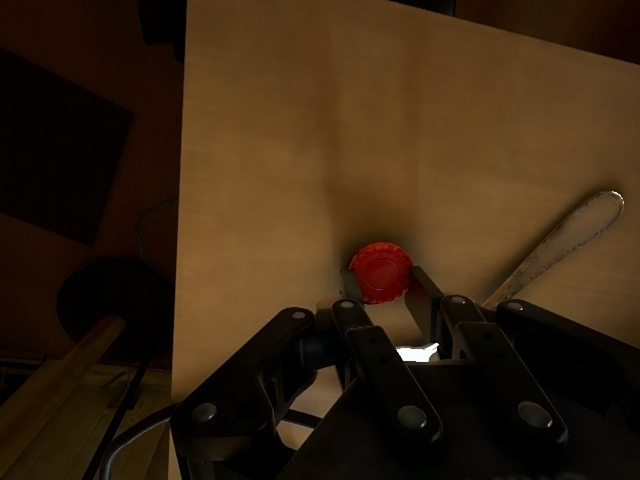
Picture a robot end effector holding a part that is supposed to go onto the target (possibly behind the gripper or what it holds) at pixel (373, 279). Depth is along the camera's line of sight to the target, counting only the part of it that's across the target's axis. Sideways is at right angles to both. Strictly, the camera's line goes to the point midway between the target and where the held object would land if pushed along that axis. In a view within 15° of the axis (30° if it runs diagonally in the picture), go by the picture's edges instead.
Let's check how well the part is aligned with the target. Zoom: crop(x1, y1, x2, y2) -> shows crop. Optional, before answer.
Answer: crop(330, 210, 470, 350)
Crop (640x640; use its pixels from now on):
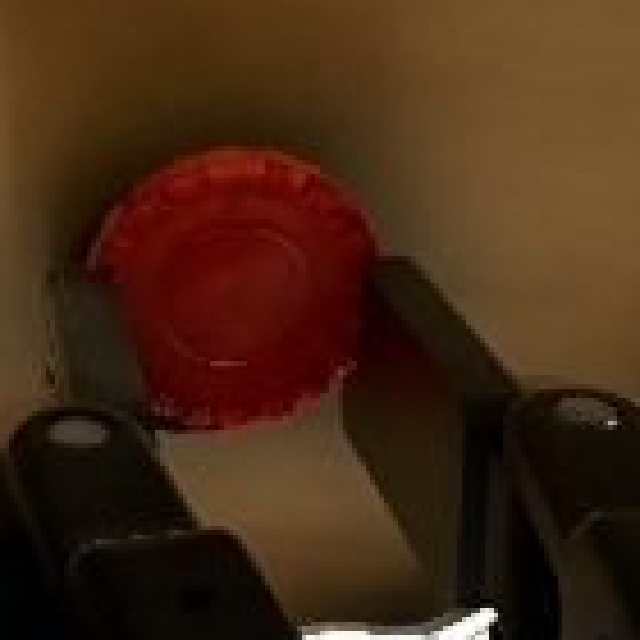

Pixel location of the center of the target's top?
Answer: (200,316)

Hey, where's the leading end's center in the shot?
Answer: (227,279)

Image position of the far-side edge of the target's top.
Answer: (254,421)

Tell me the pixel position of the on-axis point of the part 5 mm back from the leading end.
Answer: (236,298)

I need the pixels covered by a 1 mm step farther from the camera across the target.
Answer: 7.6

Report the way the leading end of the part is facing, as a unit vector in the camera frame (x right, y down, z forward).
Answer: [-0.04, -0.32, 0.95]

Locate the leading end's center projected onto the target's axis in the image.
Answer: (207,329)

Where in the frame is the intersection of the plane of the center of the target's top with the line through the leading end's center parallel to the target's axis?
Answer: (220,267)

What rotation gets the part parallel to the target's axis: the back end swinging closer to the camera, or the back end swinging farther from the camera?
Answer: Farther

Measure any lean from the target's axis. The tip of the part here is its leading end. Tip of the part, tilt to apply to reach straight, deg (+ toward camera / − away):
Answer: 3°

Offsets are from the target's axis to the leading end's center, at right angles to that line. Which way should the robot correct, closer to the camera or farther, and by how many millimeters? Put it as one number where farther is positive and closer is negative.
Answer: +4.6 mm

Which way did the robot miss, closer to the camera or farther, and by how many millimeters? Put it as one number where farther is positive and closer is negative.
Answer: -4.6 mm
